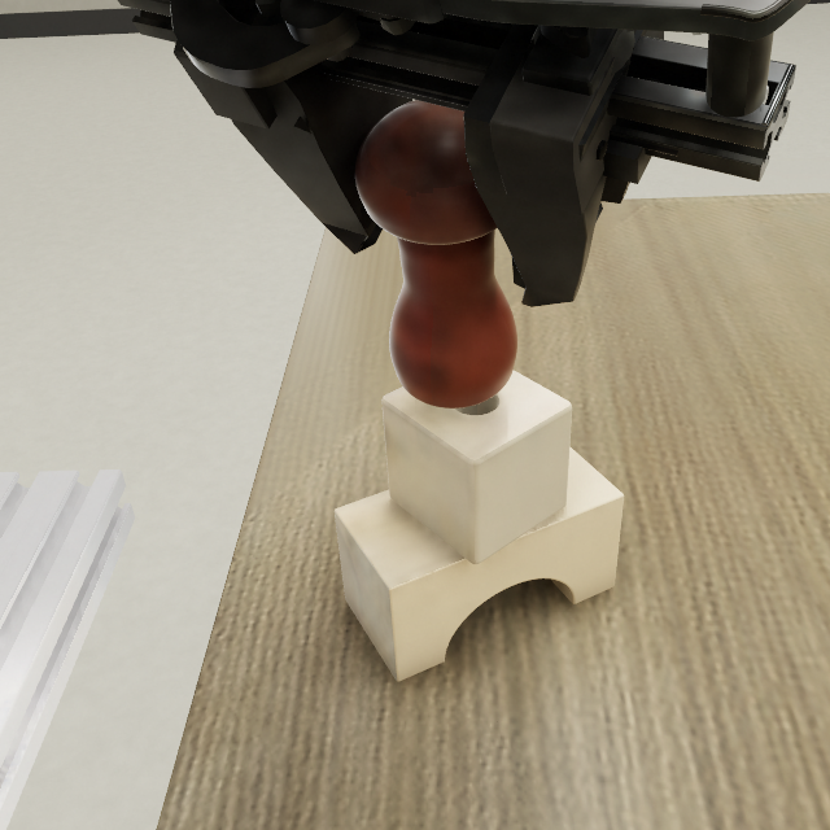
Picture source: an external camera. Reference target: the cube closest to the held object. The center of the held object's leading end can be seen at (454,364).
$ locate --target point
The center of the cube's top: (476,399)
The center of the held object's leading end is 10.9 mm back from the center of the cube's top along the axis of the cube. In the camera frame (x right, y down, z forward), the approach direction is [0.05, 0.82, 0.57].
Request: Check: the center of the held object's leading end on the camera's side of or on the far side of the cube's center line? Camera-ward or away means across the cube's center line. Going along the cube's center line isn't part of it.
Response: camera's side
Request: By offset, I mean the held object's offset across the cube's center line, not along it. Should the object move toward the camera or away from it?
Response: away
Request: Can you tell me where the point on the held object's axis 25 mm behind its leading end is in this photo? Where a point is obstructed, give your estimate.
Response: (448,272)
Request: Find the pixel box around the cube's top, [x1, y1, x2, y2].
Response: [377, 347, 577, 460]
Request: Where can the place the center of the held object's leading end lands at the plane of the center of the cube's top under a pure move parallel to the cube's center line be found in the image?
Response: (455,408)
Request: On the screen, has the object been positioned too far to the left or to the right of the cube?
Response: It has been positioned too far to the left.
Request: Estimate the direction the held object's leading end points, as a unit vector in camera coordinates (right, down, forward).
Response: [0.08, 0.62, 0.78]
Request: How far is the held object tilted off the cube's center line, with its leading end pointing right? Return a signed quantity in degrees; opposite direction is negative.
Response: 1.3
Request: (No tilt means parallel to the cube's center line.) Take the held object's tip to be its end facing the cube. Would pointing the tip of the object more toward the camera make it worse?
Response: No
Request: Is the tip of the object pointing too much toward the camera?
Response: No
